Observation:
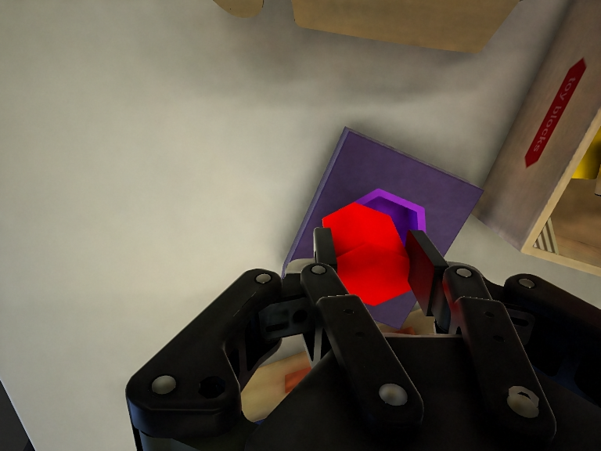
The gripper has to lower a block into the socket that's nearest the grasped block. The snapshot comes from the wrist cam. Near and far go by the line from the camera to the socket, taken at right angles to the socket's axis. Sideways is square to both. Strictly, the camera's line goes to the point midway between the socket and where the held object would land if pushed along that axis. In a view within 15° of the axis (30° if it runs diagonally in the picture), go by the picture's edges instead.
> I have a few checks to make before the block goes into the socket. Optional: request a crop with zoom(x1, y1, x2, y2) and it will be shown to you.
zoom(250, 110, 470, 330)
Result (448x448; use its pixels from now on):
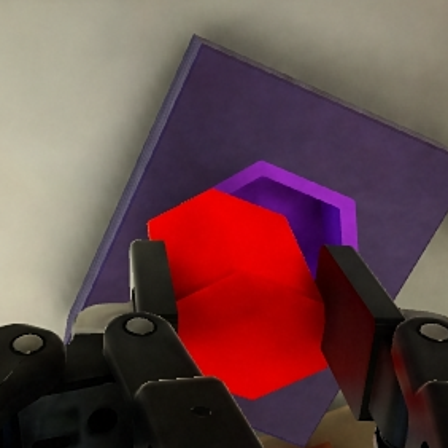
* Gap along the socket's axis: 15.1 mm
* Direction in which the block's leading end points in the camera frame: [-0.01, -0.50, 0.87]
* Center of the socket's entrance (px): (269, 246)
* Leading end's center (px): (219, 247)
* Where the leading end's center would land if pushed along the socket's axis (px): (213, 228)
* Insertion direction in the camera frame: [0.03, -0.34, 0.94]
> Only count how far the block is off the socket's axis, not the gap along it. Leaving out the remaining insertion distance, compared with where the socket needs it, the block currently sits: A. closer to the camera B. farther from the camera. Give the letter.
A
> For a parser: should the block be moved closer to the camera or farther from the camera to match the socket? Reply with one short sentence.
It should be moved farther from the camera.
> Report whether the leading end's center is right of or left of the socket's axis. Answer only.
Left
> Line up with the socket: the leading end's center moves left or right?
Right
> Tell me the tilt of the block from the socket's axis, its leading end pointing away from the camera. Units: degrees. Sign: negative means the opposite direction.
-10
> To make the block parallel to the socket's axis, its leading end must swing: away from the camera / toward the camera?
Away
